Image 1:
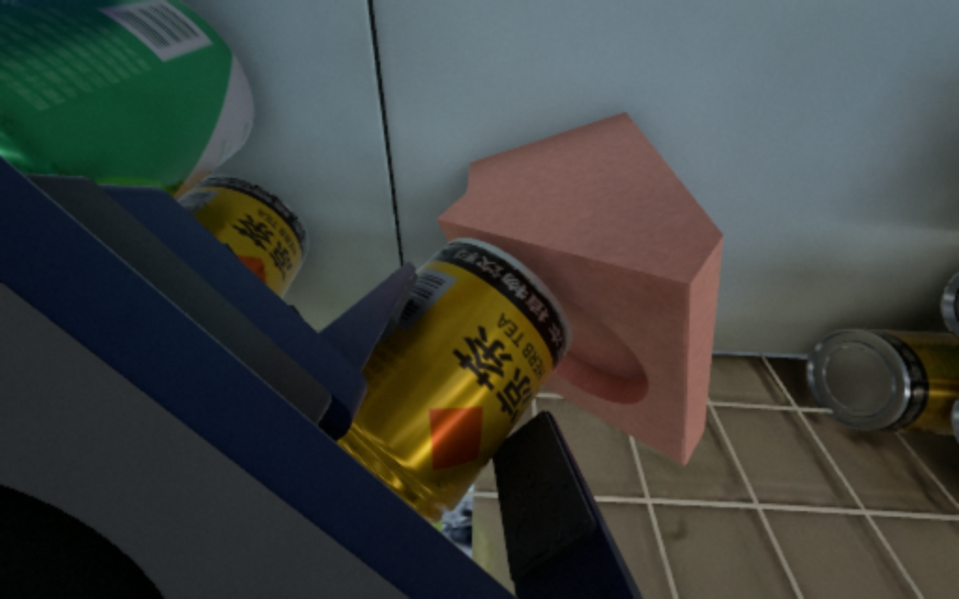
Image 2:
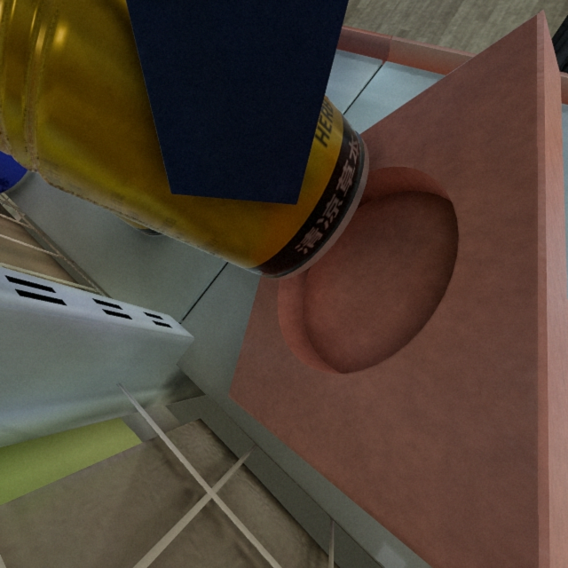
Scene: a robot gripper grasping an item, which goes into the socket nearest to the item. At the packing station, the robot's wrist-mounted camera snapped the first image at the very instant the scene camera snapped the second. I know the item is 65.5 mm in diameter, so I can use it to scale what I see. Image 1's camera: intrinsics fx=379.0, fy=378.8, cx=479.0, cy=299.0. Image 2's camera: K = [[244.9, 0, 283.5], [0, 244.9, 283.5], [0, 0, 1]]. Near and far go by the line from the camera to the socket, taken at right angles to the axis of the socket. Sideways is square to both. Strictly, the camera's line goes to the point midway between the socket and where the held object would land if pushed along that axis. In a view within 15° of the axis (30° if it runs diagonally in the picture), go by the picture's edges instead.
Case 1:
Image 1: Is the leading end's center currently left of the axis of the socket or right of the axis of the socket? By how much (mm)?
Left, 33 mm

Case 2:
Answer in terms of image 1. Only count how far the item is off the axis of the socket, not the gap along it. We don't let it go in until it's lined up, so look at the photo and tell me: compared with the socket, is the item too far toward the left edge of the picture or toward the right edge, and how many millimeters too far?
Toward the left edge, 33 mm

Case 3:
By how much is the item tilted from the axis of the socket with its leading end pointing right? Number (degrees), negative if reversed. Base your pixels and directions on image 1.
-2

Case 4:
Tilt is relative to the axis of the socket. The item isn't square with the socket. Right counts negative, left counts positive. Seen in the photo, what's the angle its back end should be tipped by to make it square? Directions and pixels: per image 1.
2°

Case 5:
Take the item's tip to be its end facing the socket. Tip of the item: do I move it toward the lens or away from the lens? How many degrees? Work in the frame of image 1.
Toward the lens, 2°

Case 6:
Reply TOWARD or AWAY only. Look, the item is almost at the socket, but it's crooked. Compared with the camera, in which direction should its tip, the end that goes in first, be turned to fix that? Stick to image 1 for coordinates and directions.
TOWARD

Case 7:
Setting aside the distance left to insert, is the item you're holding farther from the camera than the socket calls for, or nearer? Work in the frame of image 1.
Nearer

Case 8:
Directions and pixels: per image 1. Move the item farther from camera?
Yes

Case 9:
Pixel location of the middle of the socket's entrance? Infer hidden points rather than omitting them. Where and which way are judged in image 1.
x=569, y=348

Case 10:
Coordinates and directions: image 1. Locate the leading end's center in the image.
x=502, y=301

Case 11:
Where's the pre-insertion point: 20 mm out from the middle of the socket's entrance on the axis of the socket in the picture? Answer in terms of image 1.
x=541, y=384

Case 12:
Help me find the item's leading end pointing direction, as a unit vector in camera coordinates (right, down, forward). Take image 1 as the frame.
[0.62, -0.68, 0.39]

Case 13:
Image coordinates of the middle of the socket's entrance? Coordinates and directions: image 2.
x=339, y=264

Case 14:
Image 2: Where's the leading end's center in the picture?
x=299, y=207

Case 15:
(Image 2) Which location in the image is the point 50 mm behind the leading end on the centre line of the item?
x=179, y=123

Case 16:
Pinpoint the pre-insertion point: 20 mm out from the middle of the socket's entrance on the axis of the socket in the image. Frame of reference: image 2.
x=292, y=239

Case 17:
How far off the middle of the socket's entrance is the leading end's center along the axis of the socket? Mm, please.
6 mm

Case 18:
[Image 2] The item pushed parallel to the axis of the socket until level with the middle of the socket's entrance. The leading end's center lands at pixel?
x=311, y=214

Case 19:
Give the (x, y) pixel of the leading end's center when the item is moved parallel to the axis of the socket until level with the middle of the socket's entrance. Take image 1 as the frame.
x=512, y=290
